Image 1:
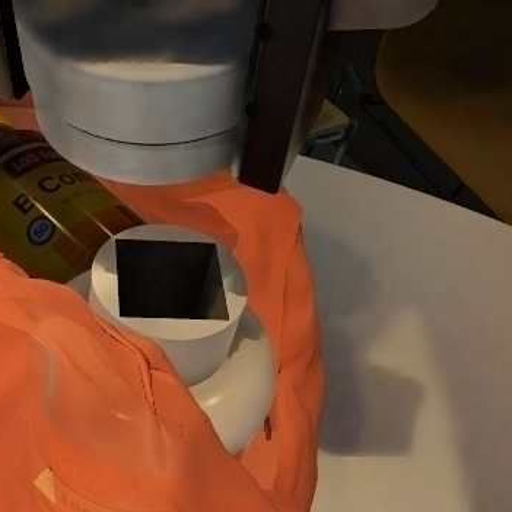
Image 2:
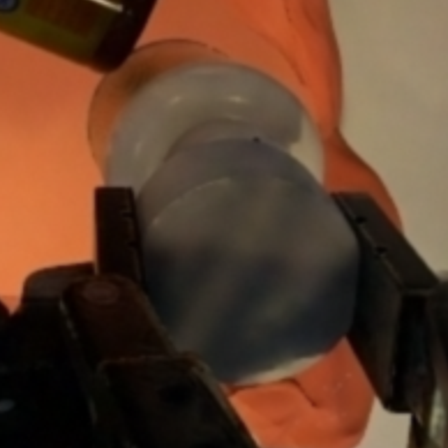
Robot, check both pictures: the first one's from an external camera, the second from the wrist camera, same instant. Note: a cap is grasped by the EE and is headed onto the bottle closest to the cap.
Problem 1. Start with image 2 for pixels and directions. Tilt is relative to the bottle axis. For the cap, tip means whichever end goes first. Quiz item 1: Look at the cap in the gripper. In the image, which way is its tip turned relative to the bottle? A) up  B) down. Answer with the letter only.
A
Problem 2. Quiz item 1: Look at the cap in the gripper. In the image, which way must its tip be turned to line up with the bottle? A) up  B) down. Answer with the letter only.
B
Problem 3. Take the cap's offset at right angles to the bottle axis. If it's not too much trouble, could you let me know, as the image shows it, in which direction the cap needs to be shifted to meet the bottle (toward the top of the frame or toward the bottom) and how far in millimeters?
Toward the bottom of the frame, 3 mm
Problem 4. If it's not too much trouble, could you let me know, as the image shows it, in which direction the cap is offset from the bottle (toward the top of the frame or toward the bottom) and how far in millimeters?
Toward the top of the frame, 3 mm
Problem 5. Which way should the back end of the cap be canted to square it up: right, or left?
It should be canted right.
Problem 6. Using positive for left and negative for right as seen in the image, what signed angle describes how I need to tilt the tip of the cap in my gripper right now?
4°
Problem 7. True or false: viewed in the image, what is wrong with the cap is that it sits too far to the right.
False
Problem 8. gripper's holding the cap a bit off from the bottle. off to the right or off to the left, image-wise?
to the left
